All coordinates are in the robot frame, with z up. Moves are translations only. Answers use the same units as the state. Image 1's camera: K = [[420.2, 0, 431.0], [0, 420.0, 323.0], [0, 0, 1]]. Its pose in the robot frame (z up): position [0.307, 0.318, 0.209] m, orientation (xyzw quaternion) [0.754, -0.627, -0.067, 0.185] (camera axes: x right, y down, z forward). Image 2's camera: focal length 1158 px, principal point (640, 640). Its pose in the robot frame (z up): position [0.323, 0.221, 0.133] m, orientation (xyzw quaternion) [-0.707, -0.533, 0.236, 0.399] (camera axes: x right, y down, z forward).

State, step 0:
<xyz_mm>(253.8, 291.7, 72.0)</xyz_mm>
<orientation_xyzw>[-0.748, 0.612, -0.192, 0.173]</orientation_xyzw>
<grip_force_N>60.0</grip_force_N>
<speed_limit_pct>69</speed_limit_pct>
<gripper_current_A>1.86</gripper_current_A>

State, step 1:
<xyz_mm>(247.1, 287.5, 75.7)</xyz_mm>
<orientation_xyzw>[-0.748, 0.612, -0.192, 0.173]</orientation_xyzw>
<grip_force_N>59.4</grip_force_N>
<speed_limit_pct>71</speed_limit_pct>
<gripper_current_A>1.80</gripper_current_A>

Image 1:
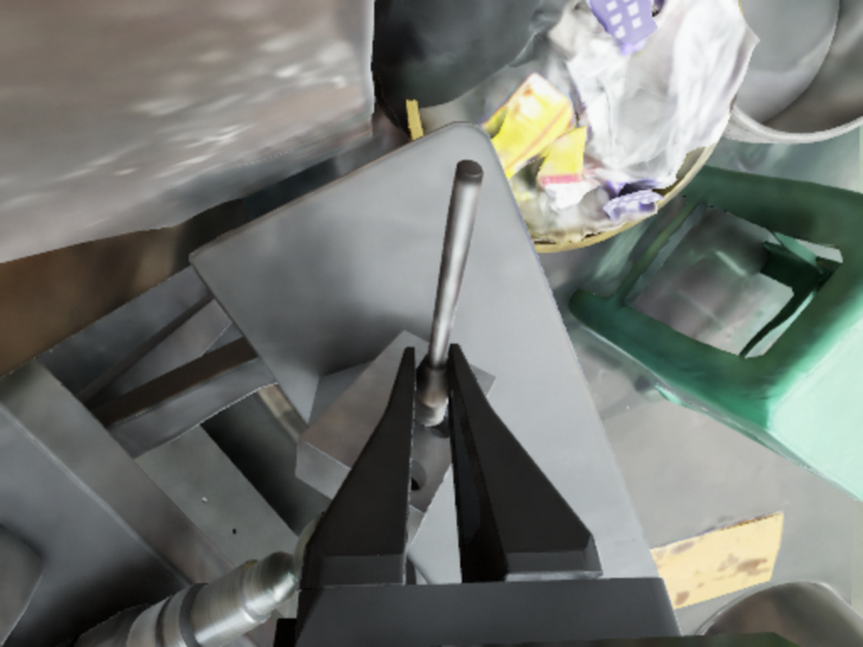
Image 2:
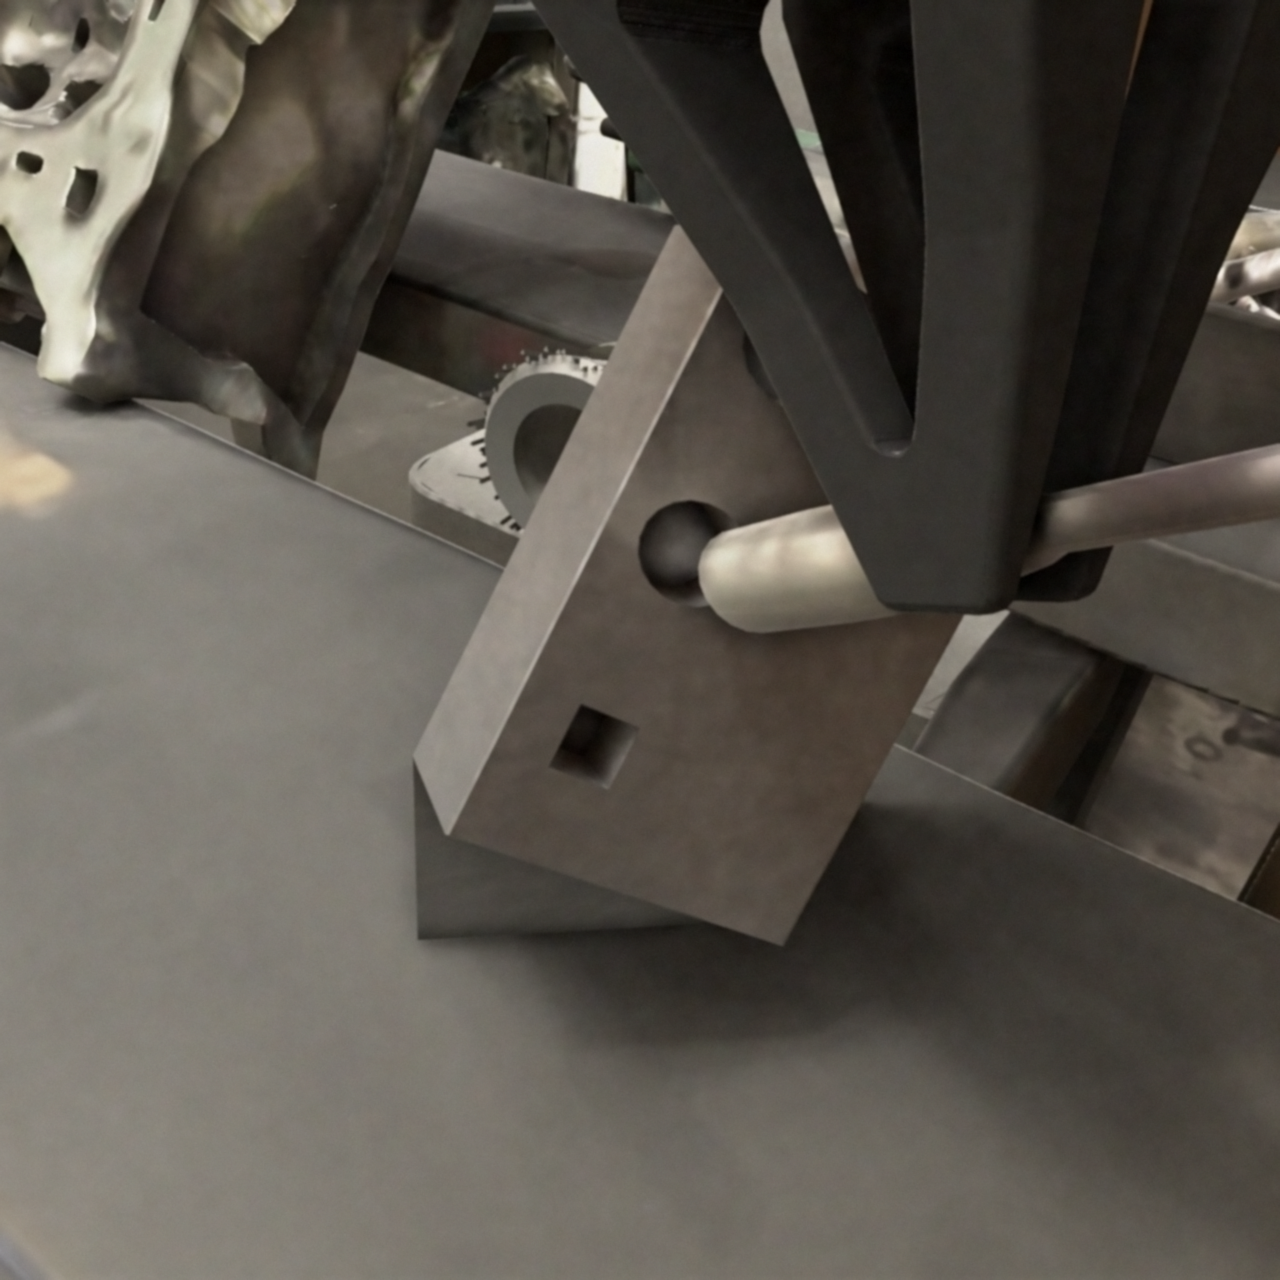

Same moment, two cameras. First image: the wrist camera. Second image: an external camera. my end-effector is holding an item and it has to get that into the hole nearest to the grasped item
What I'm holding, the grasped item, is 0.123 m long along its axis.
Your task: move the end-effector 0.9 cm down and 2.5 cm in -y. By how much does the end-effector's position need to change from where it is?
(0.0, -25.0, -9.0)

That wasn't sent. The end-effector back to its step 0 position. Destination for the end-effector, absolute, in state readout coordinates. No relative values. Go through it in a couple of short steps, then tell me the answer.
Now at (247.1, 287.5, 75.7)
Move by (6.7, 4.2, -3.7)
x: 247.1 + 6.7 = 253.8
y: 287.5 + 4.2 = 291.7
z: 75.7 - 3.7 = 72.0
Final answer: (253.8, 291.7, 72.0)

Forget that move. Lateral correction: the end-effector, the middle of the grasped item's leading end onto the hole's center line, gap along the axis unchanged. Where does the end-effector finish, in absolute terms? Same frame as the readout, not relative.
(246.1, 281.8, 78.8)
